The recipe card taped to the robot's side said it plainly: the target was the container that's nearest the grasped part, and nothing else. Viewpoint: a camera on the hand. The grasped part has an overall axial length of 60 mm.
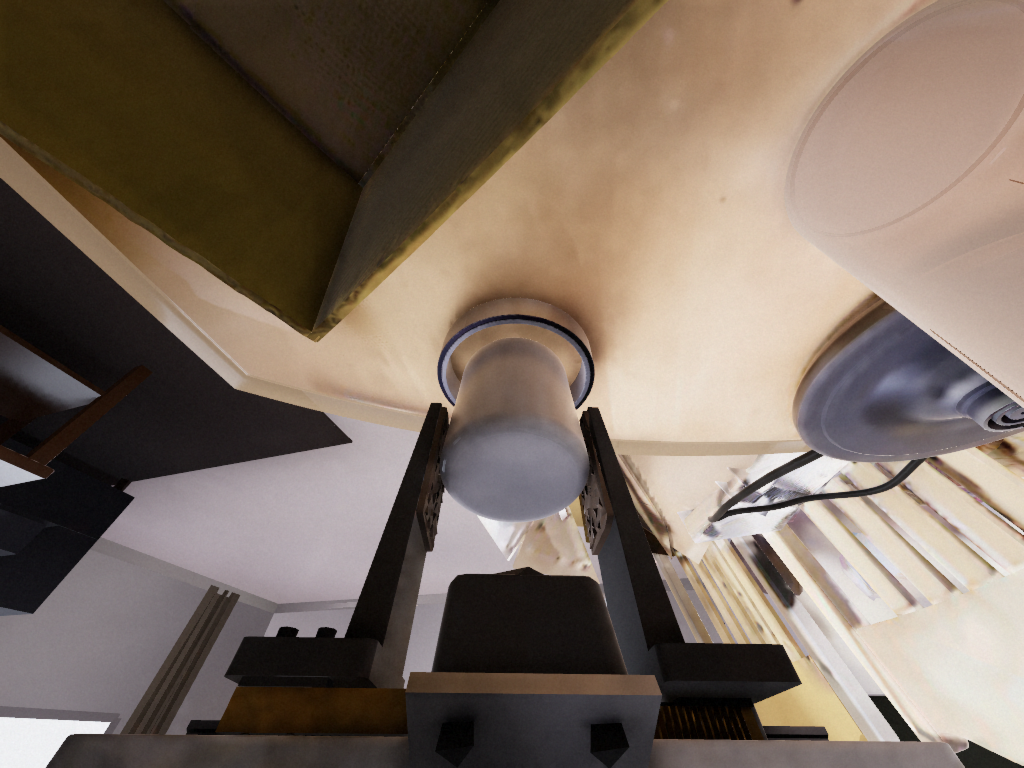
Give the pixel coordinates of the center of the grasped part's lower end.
[514, 383]

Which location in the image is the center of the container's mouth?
[515, 381]

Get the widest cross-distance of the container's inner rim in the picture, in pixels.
138 px

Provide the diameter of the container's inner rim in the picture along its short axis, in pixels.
101 px

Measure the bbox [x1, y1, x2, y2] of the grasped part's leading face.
[462, 336, 566, 423]

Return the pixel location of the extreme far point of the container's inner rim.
[514, 426]

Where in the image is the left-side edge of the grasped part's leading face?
[462, 382]

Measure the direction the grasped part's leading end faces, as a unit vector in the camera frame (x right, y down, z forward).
[0.01, -0.55, 0.84]

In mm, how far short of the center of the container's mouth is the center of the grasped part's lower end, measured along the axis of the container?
7.3 mm

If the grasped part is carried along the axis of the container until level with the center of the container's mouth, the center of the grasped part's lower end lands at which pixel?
[514, 373]

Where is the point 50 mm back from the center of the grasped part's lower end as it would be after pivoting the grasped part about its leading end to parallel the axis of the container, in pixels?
[511, 474]

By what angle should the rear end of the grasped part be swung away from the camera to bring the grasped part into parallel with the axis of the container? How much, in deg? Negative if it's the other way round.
11

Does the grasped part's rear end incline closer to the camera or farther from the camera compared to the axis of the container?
Closer

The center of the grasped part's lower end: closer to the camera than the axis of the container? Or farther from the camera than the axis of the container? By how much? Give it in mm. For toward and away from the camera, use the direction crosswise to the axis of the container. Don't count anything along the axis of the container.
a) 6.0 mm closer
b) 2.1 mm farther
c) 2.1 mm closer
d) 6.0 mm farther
a

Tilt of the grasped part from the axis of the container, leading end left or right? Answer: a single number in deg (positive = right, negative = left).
-1

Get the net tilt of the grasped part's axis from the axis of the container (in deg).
11°
